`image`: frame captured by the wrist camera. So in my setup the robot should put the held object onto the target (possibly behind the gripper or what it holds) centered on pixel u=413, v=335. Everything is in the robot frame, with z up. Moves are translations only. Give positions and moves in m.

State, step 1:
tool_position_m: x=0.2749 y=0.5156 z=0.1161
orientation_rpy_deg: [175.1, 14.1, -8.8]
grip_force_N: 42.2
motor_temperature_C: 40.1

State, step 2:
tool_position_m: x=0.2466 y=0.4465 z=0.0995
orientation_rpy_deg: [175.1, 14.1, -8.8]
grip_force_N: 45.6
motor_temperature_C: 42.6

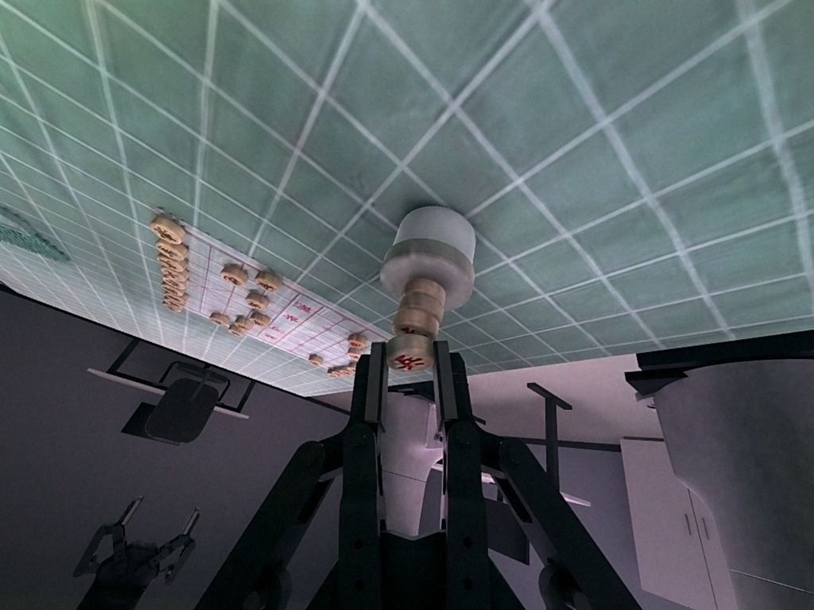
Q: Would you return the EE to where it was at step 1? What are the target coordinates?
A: x=0.2749 y=0.5156 z=0.1161
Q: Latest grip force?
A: 45.6 N
